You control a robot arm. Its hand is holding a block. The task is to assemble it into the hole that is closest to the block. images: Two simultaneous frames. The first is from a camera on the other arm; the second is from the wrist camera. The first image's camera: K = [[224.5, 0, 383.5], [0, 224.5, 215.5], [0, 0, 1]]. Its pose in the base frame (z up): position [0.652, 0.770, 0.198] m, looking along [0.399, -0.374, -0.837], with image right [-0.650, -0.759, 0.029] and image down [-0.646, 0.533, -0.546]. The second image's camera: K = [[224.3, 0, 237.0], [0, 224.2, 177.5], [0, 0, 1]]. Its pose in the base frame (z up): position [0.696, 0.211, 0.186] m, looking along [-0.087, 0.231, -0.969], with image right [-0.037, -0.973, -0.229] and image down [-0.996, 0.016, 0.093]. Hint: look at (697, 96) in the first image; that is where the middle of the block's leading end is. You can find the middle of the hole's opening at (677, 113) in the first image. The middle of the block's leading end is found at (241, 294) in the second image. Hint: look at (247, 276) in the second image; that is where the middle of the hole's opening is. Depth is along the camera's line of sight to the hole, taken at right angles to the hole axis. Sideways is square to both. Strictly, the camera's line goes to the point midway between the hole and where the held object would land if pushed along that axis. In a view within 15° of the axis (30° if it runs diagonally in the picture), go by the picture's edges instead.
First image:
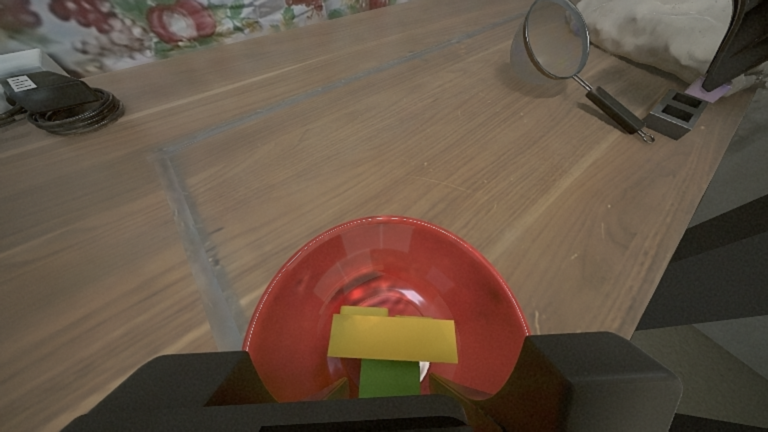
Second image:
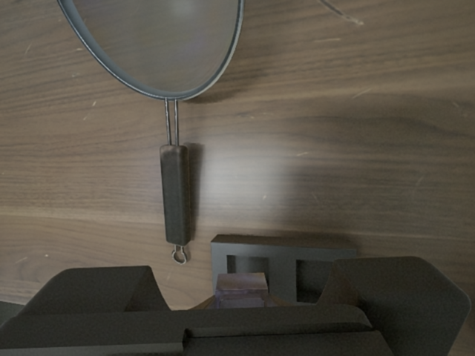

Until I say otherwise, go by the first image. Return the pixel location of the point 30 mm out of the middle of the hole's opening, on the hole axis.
(702, 92)
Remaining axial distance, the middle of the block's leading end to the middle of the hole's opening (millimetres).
23.9 mm
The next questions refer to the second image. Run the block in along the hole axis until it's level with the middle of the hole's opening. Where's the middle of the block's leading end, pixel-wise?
(247, 276)
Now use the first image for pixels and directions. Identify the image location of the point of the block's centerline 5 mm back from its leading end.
(701, 92)
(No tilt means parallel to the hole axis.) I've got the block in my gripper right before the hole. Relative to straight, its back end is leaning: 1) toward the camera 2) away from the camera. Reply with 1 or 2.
2
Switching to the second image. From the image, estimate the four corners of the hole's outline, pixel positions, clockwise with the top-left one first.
(226, 254), (268, 257), (269, 298), (228, 294)
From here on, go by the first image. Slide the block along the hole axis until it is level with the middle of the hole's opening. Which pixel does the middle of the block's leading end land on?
(677, 113)
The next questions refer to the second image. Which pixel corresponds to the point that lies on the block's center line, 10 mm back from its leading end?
(241, 304)
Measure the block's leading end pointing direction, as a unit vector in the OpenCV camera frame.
[-0.01, -0.10, 1.00]
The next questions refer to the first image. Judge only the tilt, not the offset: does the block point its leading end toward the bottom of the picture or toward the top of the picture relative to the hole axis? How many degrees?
down, 1 degree
